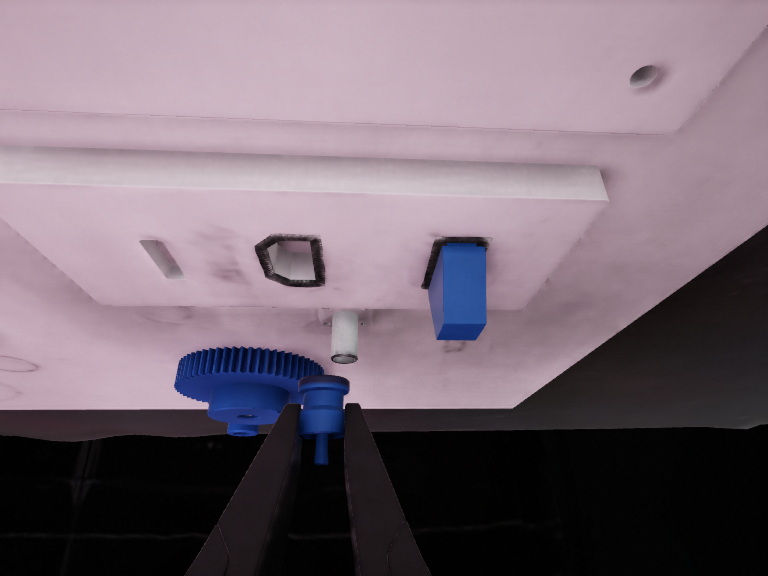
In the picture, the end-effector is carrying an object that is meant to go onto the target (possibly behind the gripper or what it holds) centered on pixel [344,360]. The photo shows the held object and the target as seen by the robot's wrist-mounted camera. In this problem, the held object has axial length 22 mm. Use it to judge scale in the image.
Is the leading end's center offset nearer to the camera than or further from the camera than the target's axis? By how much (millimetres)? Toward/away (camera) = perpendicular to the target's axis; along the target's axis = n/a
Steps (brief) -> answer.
Leading end at x=324, y=380, target at x=344, y=360
Gap along the axis ≈ 9.2 mm
Pushed straight on, it lands at x=325, y=350
Its miss has a component of 9.6 px nearer to the camera
Scale that way ≈ 1.11 px/mm
Offset = 9.6 / 1.11 = 8.6 mm
Answer: nearer, 8.6 mm
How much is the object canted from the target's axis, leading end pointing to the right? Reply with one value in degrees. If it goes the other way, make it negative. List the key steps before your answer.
Leading end at x=324, y=380
20 mm back along its center line: x=321, y=456
If it were straight, that would be at x=320, y=455
The difference has a component of 0.5 px to the right
At about 3.84 px/mm, that's 0.5 / 3.84 = 0.1 mm
Its back end leans asin(0.1 / 20) = 0° that way
Answer: 0
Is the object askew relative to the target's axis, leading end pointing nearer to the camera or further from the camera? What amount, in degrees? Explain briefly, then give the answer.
If it were straight, the object would be seen about 74° from end-on
It's seen about 76° from end-on
Its back end leans 76 - 74 = 2° further from the camera, so its leading end points nearer to the camera
Answer: nearer, 2°
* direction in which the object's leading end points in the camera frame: [-0.02, -0.90, 0.43]
